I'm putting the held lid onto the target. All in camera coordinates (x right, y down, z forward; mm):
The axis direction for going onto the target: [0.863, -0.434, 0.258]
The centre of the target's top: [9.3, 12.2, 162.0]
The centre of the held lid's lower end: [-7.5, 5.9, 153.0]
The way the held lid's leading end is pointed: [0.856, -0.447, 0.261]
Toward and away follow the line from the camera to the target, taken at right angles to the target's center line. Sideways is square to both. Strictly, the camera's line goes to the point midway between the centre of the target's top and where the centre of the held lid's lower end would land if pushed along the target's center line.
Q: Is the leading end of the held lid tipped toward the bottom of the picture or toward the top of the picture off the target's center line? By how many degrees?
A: Up, 0.9°
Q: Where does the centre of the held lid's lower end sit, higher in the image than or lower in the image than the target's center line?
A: Higher
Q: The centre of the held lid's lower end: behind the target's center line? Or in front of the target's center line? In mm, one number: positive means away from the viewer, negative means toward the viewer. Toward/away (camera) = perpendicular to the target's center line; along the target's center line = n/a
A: -6.2
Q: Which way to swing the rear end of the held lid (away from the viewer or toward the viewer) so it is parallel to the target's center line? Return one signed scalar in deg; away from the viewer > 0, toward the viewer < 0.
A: +0.2
